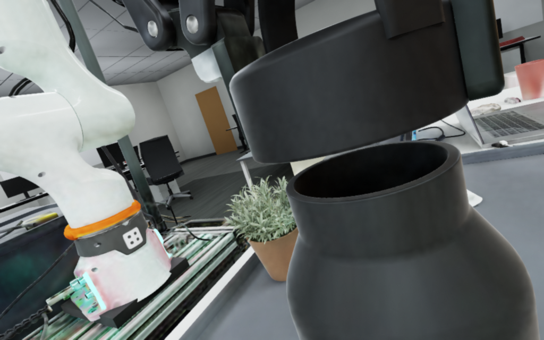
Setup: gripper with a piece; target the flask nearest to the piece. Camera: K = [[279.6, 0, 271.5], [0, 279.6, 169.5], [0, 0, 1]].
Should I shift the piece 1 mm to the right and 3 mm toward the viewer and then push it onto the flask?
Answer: Not yet. That move goes the wrong way. Shift the piece 1 mm to the right and 3 mm away from the viewer. Then slide it straight on.
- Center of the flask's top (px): (363, 166)
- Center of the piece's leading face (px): (349, 128)
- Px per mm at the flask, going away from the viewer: 0.9
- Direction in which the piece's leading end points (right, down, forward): [0.31, 0.93, 0.21]
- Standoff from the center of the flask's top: 13 mm
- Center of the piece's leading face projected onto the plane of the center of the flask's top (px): (359, 170)
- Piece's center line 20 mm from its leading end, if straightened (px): (331, 61)
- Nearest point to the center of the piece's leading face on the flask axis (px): (353, 125)
